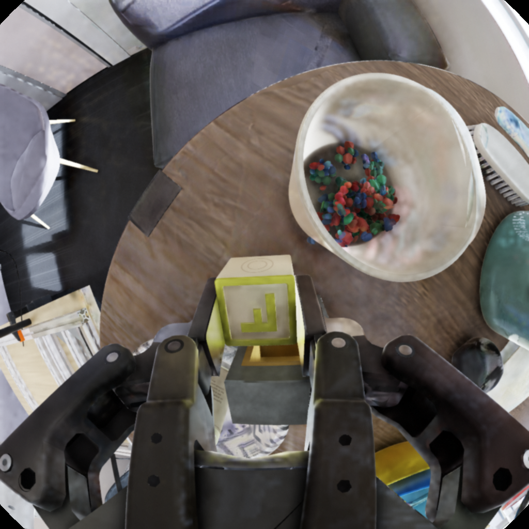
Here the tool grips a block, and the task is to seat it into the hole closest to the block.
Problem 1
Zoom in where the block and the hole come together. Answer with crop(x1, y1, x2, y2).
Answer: crop(150, 220, 340, 410)
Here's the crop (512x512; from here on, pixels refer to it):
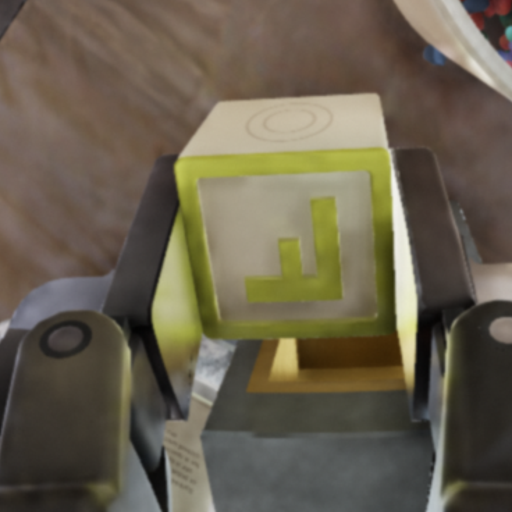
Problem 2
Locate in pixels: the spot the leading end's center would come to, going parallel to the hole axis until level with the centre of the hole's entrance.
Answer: [310, 345]
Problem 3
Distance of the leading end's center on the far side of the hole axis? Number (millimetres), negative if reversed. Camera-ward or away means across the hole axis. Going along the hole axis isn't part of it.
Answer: -3.4
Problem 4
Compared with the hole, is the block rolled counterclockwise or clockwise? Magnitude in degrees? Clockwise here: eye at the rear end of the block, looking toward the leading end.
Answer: counterclockwise, 2 deg
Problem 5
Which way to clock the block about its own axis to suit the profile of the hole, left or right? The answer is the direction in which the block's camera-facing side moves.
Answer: left
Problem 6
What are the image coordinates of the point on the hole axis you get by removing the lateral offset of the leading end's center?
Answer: [361, 274]
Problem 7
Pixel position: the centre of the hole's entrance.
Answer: [364, 332]
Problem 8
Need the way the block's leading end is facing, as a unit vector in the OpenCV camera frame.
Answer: [0.07, 0.96, 0.28]
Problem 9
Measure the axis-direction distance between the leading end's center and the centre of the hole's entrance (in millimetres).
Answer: 11.4 mm
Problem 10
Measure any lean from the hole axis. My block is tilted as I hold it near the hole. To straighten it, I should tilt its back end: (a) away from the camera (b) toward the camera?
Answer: a
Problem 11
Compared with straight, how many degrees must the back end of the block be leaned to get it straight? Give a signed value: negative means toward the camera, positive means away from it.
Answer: +6°
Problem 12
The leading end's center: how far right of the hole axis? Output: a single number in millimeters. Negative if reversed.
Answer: -9.6
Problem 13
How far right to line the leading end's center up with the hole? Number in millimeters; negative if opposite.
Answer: +9.6
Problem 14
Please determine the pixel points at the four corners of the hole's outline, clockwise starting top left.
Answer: [291, 296], [439, 290], [457, 375], [268, 381]
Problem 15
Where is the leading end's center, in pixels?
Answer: [305, 286]
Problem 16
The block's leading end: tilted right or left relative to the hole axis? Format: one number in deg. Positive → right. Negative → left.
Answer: 0
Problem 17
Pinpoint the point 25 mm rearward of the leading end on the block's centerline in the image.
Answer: [294, 145]
